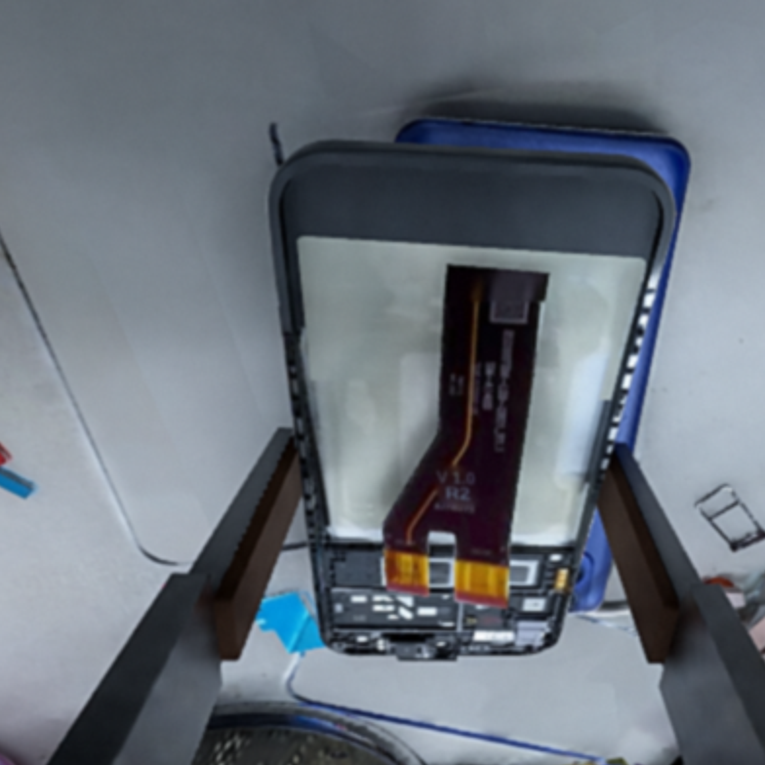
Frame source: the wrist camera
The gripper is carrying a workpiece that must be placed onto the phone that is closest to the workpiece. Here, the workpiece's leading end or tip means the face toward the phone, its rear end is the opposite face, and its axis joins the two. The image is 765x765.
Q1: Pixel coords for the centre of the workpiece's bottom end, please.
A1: (454, 460)
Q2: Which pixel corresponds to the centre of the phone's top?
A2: (519, 418)
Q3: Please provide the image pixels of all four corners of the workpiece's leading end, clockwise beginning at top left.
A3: (267, 126), (679, 159), (552, 636), (325, 633)
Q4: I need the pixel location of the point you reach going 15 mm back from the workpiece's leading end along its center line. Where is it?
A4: (452, 510)
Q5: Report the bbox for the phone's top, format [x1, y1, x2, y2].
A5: [386, 119, 699, 623]
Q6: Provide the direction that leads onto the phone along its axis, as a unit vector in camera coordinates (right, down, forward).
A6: [-0.10, -0.35, 0.93]
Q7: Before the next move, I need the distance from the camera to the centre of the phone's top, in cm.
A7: 16.5 cm
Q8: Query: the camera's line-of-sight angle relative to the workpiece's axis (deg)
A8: 48
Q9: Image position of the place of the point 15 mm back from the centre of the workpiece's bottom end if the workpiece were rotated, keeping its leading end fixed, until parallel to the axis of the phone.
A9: (456, 502)
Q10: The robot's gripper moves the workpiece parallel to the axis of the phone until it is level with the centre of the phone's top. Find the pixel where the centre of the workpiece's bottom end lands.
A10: (452, 419)
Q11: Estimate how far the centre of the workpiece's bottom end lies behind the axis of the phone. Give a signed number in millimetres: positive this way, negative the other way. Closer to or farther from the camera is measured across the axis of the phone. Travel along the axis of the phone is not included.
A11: -3.3
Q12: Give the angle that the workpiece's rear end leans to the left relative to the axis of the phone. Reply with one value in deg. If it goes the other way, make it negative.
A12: 5
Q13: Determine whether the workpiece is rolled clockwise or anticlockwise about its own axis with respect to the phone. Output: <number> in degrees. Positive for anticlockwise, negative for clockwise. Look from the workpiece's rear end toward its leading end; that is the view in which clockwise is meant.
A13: 0
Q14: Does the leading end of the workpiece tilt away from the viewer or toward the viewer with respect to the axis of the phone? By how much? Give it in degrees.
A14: 9° toward
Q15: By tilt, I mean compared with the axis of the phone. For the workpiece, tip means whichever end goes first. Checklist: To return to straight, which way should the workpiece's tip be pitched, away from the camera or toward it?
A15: The tip should be pitched 9° away from the camera.
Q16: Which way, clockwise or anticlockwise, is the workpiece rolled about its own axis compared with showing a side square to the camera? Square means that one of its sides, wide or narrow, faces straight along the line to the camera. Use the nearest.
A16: clockwise
